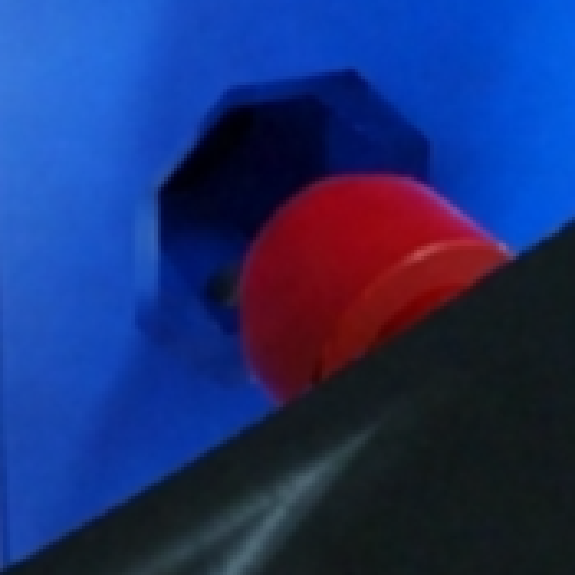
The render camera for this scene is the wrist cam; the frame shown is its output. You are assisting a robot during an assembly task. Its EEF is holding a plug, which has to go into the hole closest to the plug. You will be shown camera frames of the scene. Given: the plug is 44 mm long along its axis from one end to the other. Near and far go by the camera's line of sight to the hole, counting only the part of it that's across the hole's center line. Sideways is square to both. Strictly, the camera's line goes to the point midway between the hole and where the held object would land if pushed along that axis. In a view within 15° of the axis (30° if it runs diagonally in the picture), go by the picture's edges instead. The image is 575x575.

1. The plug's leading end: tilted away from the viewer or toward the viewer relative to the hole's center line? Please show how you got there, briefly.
If it were straight, the plug would be seen about 39° from end-on
It's seen about 45° from end-on
Its rear end leans 45 - 39 = 6° away from the viewer, so its leading end points toward the viewer
Answer: toward

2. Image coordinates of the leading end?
(321, 260)

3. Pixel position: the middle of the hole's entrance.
(288, 230)

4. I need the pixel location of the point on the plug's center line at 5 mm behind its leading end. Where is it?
(363, 301)

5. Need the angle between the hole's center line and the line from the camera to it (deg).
37 deg

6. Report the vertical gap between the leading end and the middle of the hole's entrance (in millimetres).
4.1 mm

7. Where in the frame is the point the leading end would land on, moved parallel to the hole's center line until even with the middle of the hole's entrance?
(294, 233)

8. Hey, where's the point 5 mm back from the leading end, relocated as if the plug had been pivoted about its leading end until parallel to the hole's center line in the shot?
(358, 296)

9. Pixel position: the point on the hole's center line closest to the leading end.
(315, 257)
